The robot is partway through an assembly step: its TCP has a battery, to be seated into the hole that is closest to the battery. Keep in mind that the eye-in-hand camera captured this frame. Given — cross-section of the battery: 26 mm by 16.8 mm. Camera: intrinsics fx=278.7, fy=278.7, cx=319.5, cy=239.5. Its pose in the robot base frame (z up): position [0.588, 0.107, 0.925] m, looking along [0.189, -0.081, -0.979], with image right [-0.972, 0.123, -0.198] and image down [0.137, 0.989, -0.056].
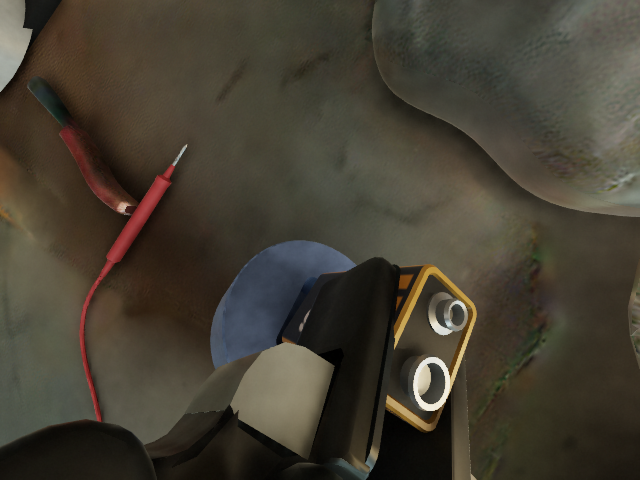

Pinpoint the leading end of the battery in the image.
[320, 317]

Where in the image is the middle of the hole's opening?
[315, 320]

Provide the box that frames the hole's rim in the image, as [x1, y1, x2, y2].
[272, 273, 350, 375]

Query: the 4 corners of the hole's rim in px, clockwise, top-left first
[309, 273], [350, 300], [322, 375], [272, 346]

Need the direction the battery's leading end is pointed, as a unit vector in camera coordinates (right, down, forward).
[-0.44, 0.14, 0.89]

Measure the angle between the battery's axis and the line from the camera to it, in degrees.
26.7°

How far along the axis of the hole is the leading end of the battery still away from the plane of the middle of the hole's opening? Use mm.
5 mm

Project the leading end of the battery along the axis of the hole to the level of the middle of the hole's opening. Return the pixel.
[313, 320]

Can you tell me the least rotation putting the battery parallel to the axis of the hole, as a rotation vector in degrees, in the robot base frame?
[12, -4, 9]

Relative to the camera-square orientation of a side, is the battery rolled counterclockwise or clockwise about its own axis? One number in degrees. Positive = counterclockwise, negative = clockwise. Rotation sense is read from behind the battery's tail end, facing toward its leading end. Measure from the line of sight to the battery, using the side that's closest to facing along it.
-21.1

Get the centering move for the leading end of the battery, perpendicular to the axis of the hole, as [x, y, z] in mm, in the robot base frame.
[-0.4, 0.2, -0.3]

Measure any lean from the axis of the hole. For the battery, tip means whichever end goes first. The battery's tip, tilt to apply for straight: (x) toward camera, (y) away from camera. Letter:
x

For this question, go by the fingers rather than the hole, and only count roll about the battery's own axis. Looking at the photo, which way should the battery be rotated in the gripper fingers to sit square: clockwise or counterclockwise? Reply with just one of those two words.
clockwise

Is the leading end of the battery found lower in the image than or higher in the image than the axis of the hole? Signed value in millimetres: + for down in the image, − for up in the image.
0

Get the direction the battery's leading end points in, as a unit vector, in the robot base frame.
[0.61, 0.02, -0.79]

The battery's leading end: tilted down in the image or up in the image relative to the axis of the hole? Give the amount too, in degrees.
Up, 14.8°

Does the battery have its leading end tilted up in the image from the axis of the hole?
Yes

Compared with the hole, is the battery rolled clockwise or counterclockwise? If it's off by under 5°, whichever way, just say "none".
none

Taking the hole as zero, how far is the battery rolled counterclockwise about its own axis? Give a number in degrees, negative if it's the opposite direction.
-2.6
